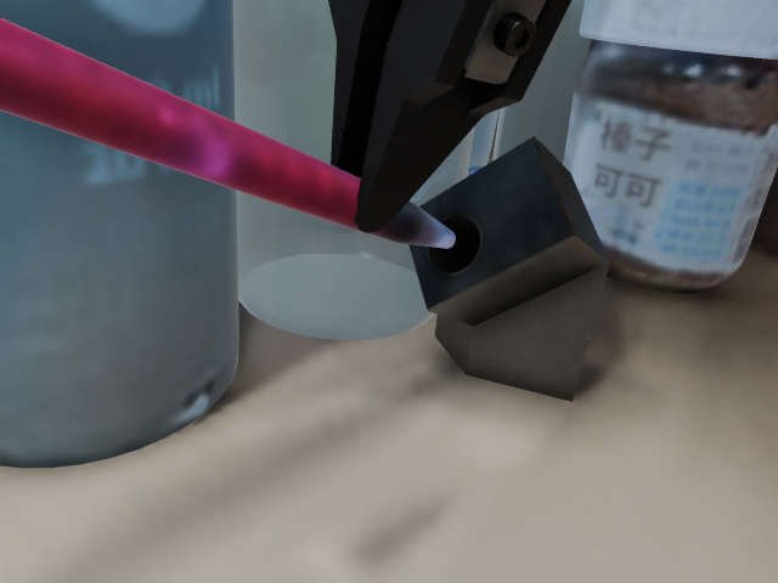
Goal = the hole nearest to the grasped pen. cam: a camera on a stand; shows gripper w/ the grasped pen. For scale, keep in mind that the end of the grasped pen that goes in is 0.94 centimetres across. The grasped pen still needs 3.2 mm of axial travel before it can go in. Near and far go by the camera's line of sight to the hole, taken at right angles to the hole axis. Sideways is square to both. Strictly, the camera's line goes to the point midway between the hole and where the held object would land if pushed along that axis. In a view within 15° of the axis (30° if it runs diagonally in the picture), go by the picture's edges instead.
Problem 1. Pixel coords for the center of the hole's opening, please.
(453, 244)

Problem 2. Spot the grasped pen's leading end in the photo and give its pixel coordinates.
(448, 239)

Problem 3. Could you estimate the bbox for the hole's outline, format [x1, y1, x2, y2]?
[428, 215, 480, 272]

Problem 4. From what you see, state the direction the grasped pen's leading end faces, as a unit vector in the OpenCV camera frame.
[0.62, 0.15, 0.77]

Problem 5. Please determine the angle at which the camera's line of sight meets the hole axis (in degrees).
35

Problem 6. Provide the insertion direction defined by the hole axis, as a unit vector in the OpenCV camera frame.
[0.60, 0.21, 0.77]

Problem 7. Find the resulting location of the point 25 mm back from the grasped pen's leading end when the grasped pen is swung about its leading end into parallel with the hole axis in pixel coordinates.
(385, 206)

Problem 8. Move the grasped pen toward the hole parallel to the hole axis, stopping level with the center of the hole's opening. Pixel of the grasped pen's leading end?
(454, 243)

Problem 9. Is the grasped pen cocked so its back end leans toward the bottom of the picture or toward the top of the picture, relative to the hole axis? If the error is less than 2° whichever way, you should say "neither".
Down
